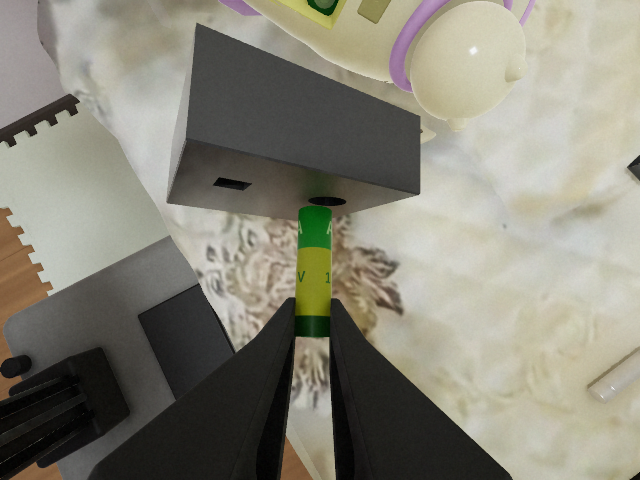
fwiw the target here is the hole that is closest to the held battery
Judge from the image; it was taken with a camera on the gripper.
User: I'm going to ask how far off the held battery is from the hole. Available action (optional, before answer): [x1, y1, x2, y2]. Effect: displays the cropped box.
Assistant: [220, 150, 420, 350]
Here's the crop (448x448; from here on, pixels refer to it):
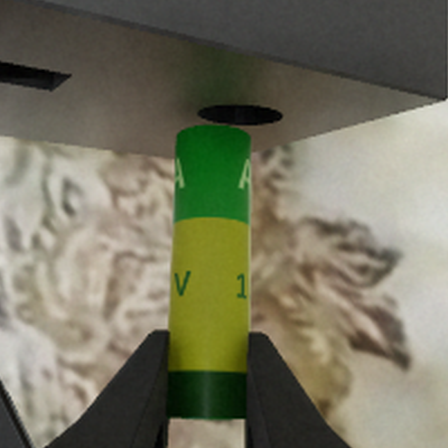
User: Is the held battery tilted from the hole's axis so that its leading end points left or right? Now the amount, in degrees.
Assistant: 1° left
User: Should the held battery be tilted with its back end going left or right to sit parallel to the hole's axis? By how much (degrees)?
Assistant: 1° left
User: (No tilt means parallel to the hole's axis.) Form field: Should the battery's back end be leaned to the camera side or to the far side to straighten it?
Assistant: The back end should be leaned 11° to the far side.
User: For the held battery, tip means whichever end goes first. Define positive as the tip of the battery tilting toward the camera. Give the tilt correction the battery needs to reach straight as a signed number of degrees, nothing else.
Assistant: 11
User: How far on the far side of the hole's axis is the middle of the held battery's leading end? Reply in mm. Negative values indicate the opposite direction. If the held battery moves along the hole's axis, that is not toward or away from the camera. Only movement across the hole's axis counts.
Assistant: 2.0
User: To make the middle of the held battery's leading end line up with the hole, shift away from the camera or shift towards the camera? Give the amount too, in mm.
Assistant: 2.0 mm towards
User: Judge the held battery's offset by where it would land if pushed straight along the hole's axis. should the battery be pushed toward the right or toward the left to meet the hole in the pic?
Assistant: toward the right
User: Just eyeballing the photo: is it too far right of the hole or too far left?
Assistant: It's too far left.
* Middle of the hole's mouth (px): (240, 115)
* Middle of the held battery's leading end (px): (214, 132)
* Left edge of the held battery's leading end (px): (176, 131)
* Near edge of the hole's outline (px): (241, 104)
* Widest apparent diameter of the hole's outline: 86 px
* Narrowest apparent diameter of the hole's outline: 21 px
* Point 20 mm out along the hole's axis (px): (236, 224)
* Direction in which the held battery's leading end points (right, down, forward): [0.02, -0.95, 0.30]
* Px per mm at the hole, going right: 5.5
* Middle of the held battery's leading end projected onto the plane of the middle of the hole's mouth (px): (214, 117)
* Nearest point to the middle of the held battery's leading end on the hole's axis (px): (239, 131)
